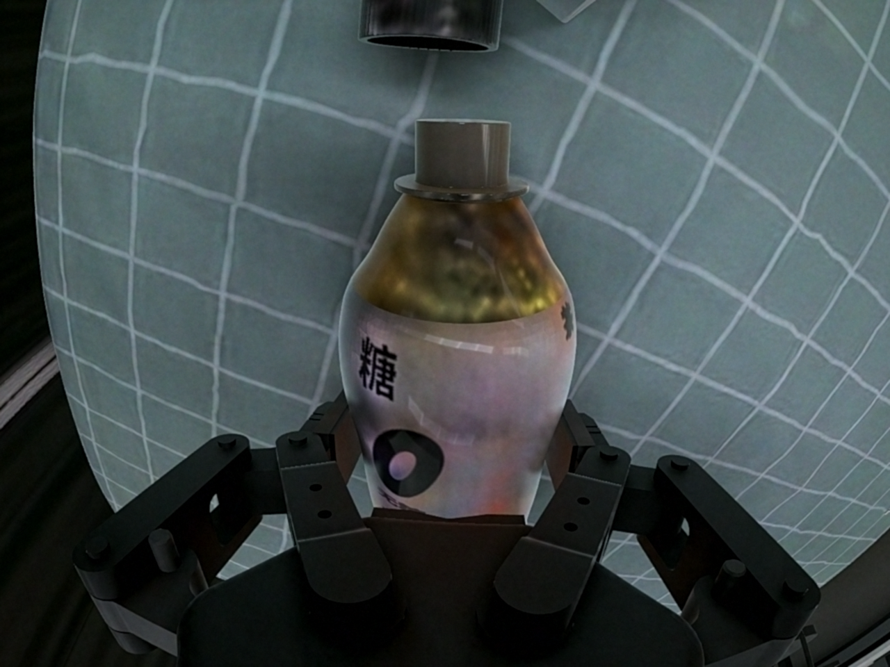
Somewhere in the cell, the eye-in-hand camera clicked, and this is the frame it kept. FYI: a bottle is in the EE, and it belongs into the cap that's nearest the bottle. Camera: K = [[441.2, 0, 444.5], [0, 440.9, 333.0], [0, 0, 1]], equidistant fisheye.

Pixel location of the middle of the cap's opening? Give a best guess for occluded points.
[427, 43]
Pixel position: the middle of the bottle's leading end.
[463, 120]
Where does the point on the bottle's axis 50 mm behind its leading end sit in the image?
[459, 312]
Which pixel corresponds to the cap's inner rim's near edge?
[425, 36]
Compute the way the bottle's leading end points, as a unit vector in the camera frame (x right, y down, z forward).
[0.01, -0.87, -0.50]
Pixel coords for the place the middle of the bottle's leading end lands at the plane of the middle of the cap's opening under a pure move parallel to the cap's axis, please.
[470, 46]
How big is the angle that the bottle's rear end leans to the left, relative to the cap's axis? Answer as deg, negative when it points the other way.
-4.3
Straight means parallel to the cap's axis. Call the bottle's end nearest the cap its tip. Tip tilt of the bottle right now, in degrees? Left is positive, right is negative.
+4.3°
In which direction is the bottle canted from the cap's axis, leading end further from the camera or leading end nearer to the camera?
Further
